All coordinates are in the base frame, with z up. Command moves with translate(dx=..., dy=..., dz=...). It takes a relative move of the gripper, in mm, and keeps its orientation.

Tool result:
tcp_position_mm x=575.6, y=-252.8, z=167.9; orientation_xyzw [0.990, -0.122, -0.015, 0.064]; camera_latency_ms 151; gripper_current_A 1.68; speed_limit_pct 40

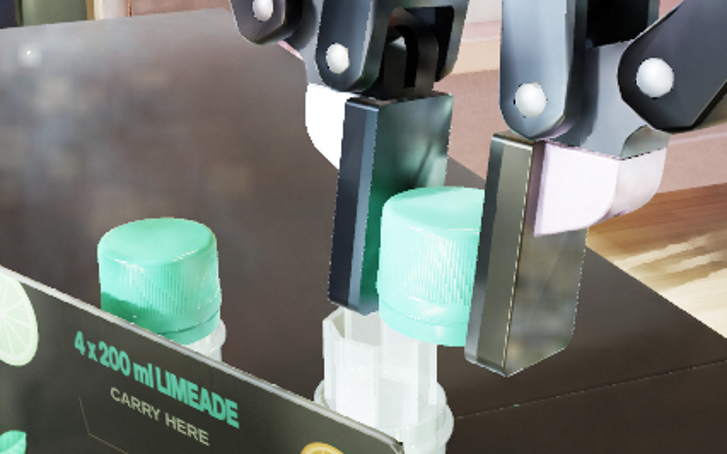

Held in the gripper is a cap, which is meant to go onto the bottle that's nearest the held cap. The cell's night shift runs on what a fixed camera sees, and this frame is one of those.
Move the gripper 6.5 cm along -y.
translate(dx=0.0, dy=-65.0, dz=0.0)

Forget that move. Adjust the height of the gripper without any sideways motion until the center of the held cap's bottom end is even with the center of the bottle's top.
translate(dx=0.0, dy=0.0, dz=-4.6)
